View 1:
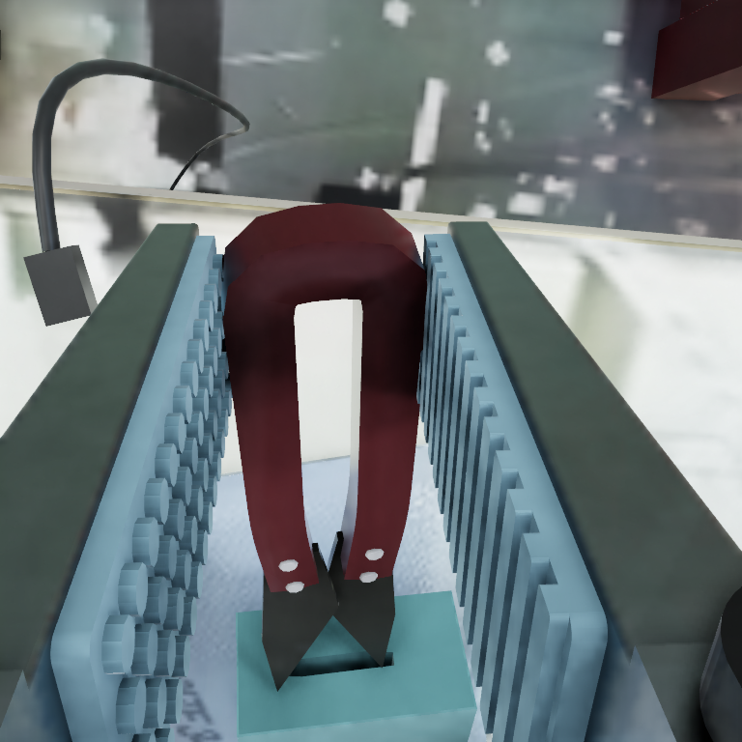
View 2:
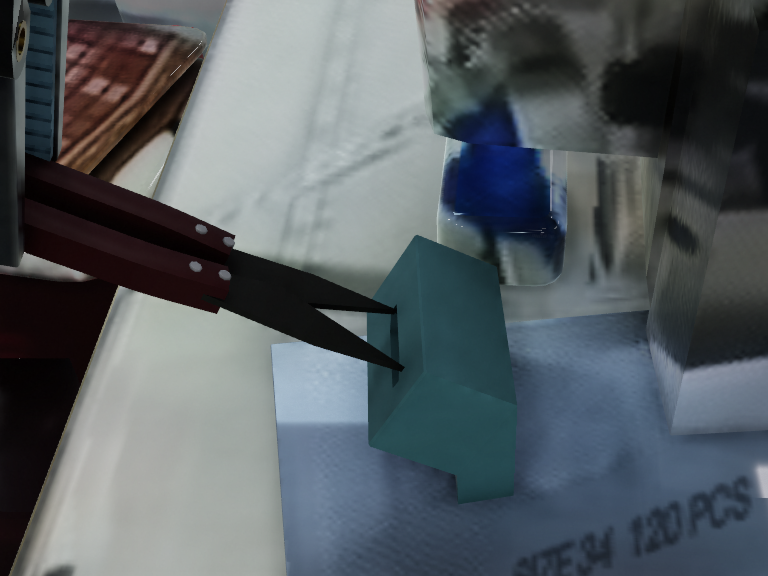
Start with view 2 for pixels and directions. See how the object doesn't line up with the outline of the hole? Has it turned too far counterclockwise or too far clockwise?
counterclockwise

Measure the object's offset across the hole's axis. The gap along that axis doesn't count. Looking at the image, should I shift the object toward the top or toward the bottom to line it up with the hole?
Shift it toward the bottom of the image.

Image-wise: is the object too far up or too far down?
Too far up

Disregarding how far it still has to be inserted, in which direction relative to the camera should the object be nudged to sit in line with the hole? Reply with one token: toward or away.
away

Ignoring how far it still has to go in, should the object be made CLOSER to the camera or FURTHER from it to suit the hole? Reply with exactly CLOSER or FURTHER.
FURTHER

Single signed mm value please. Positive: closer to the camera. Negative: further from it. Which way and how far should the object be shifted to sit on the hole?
-2.3

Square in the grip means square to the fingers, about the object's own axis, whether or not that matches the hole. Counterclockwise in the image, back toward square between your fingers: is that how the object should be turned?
No

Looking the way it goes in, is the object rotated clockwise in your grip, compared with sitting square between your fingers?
No

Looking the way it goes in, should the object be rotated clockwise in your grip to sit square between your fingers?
Yes
